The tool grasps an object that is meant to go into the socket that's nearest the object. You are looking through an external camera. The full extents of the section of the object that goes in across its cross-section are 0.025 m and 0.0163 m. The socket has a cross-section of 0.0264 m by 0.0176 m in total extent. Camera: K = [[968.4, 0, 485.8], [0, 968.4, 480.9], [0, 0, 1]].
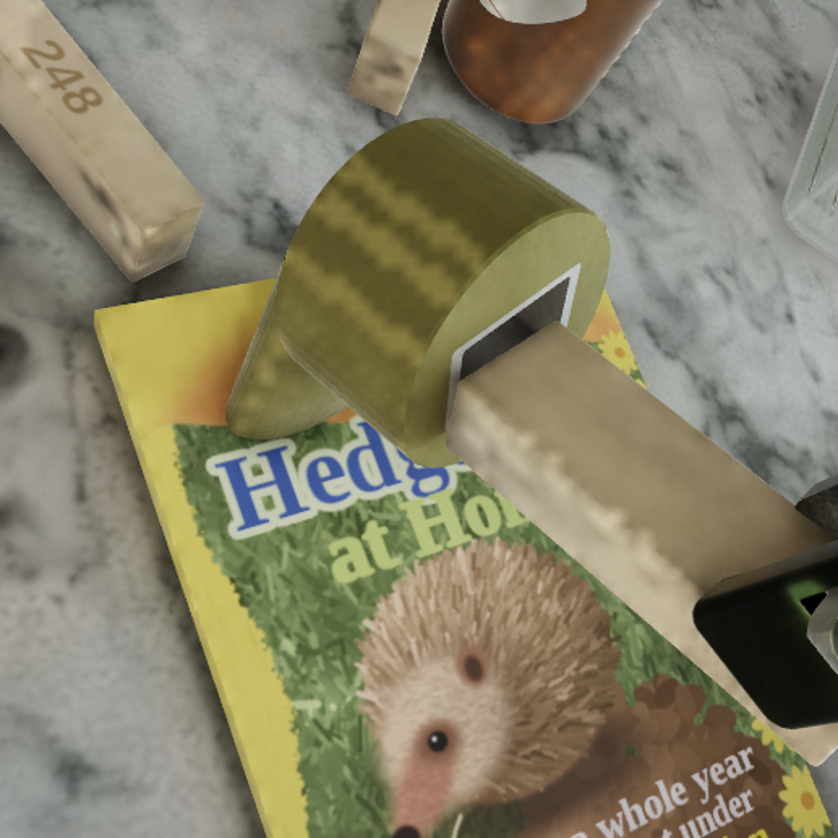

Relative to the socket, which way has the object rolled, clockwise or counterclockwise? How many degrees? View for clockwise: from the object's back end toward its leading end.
6° clockwise
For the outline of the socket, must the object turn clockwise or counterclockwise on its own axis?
Counterclockwise
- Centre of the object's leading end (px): [499, 381]
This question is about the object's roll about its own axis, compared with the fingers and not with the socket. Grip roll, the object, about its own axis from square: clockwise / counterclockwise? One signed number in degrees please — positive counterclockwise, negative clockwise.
-1
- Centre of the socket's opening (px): [512, 347]
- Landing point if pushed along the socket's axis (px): [489, 373]
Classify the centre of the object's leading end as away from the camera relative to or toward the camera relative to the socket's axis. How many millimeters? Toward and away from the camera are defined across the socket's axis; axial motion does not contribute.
1.2 mm toward
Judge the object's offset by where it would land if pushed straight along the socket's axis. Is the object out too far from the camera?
No
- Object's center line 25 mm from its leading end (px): [611, 470]
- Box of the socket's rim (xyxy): [455, 275, 570, 420]
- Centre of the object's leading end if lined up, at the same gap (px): [523, 355]
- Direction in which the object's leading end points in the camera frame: [-0.71, -0.61, 0.35]
